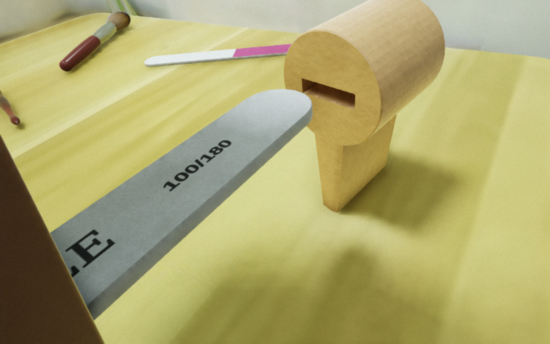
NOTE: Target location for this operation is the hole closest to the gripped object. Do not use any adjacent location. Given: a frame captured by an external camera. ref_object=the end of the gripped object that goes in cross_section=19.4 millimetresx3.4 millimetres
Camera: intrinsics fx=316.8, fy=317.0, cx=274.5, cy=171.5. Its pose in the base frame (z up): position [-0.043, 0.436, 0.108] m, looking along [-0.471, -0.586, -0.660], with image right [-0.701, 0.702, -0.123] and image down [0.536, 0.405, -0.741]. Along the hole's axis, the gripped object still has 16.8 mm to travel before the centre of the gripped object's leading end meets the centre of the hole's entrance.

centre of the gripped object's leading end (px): (295, 95)
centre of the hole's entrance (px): (326, 93)
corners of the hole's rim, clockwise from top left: (301, 78), (355, 94), (354, 110), (302, 92)
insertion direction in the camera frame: [0.70, -0.54, 0.47]
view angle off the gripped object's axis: 43.0°
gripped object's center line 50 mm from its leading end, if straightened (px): (131, 199)
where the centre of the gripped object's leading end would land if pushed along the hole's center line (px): (332, 72)
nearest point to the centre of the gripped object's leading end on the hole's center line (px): (291, 116)
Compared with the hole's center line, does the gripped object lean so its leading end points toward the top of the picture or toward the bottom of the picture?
up
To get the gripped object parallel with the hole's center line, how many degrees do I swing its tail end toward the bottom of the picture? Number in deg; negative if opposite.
-4.3
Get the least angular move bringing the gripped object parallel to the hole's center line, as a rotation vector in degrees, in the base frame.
[0, 2, -9]
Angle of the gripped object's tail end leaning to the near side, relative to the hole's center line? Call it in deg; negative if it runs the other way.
8.3
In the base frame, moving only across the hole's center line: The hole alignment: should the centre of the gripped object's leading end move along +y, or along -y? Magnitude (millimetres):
-y, 2 mm
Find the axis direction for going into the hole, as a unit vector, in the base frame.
[-1.00, 0.00, 0.00]
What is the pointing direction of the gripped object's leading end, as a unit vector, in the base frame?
[-0.99, -0.16, -0.03]
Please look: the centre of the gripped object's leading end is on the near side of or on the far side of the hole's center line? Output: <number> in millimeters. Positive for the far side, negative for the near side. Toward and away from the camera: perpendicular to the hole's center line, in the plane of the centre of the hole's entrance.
-7
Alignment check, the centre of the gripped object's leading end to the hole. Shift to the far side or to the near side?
far side
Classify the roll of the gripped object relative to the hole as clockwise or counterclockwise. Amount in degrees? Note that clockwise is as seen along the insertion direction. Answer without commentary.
0.0°
